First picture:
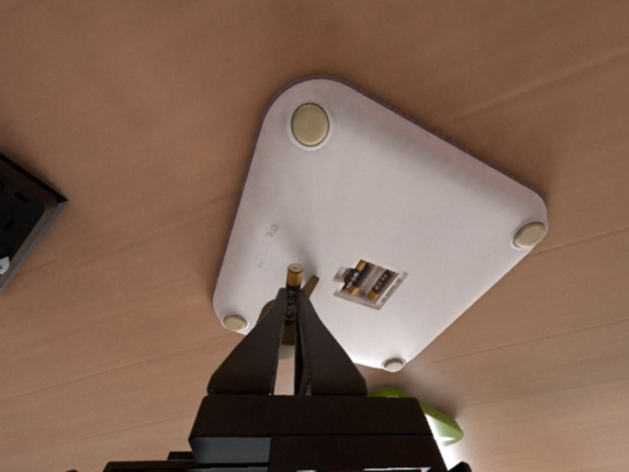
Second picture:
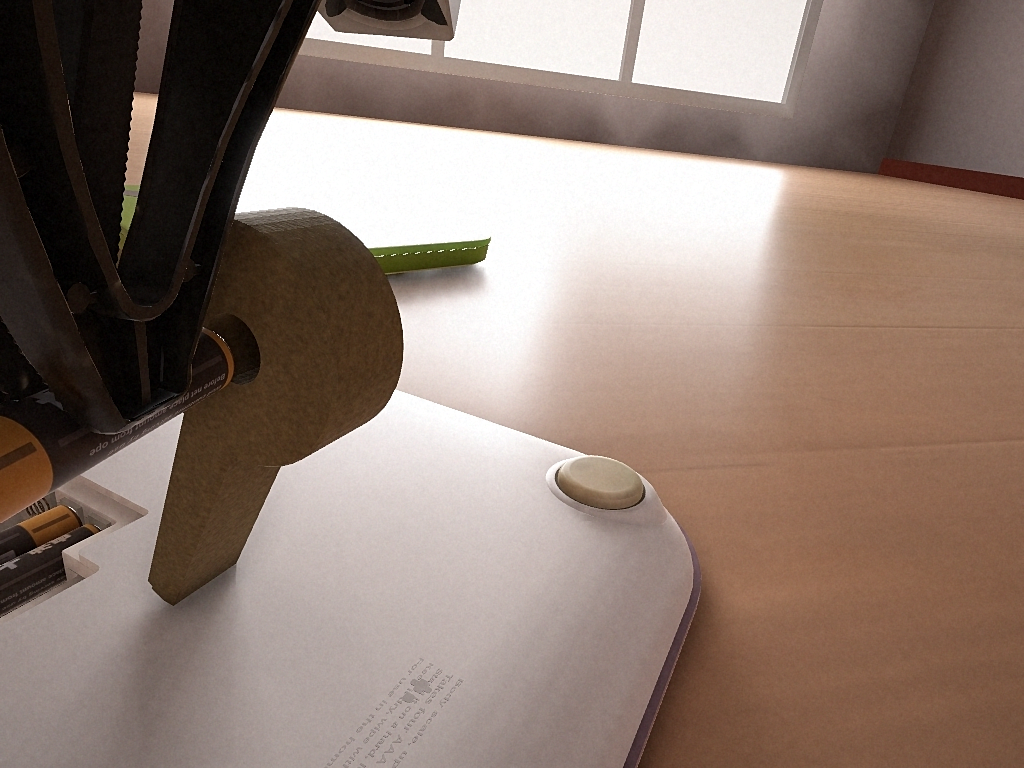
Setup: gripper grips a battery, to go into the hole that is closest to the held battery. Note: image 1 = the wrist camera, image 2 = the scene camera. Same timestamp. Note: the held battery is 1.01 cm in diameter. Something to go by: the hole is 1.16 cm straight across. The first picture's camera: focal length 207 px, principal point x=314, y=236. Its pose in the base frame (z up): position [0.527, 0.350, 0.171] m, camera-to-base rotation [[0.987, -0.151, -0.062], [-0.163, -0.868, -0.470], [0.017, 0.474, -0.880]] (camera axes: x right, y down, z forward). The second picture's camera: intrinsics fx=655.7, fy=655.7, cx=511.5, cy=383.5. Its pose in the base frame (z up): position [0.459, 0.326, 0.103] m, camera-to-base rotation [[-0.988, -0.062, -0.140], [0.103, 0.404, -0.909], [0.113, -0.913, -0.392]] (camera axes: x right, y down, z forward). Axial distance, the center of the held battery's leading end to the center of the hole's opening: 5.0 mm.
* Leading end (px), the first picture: x=289, y=314
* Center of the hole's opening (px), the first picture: x=287, y=319
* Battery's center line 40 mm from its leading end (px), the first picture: x=295, y=272
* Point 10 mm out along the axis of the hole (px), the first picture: x=291, y=310
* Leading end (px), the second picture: x=206, y=357
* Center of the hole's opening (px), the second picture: x=232, y=349
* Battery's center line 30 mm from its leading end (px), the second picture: x=32, y=447
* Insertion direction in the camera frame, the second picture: [0.44, -0.31, 0.84]
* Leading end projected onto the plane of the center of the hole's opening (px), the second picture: x=233, y=348
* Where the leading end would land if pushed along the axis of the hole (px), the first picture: x=287, y=319
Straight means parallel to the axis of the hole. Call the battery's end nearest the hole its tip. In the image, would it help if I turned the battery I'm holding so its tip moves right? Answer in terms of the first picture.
No
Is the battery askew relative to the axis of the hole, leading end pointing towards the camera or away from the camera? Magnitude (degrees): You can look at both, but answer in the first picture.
Away, 5°
